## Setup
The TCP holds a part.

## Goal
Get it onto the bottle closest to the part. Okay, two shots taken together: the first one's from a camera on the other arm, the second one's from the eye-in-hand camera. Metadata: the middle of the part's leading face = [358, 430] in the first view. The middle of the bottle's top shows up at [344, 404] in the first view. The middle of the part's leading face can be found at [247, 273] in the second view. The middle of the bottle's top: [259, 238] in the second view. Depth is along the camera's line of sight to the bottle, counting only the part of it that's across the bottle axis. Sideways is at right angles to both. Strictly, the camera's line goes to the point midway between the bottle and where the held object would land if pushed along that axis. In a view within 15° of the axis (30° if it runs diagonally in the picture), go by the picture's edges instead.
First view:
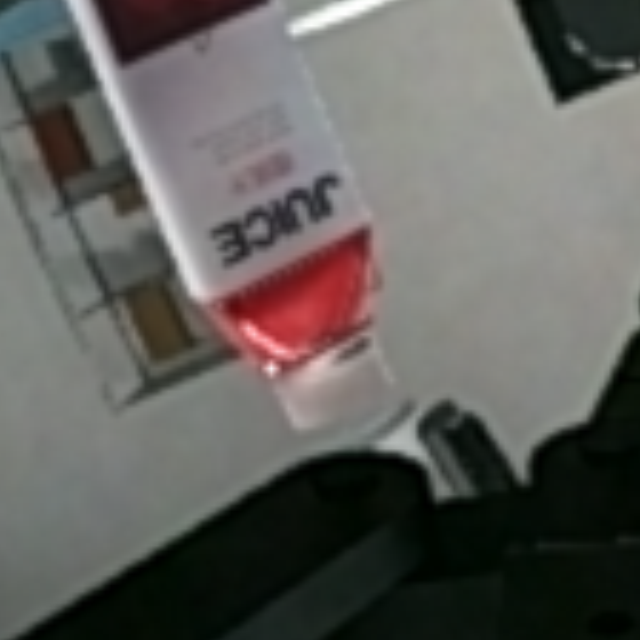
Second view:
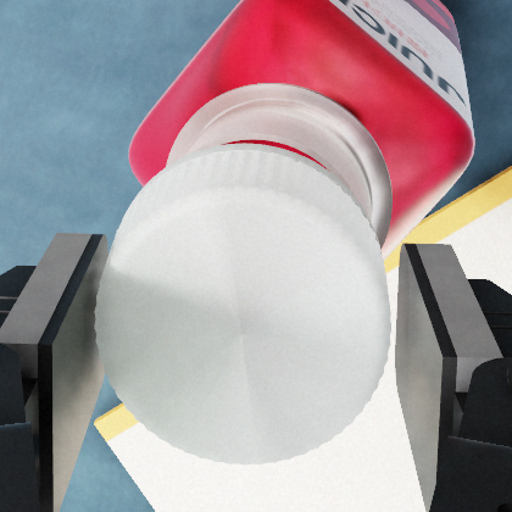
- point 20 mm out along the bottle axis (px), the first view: [371, 460]
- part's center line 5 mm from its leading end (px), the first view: [367, 443]
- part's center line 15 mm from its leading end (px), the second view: [244, 320]
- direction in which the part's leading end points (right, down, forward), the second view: [0.02, -0.19, 0.98]
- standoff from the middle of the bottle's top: 10 mm
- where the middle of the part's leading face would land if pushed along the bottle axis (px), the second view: [257, 248]
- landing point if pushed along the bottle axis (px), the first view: [345, 402]
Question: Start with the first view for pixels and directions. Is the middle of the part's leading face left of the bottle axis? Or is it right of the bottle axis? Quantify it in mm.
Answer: right, 1 mm
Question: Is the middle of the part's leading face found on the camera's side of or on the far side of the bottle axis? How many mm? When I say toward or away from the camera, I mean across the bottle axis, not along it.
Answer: far side, 2 mm
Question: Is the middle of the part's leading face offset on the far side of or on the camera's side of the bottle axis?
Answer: far side
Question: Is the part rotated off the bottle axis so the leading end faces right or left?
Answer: left
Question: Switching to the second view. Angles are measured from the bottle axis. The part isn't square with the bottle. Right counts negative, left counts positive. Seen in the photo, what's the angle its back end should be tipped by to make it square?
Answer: 7°
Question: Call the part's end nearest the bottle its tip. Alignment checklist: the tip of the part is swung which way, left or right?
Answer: left
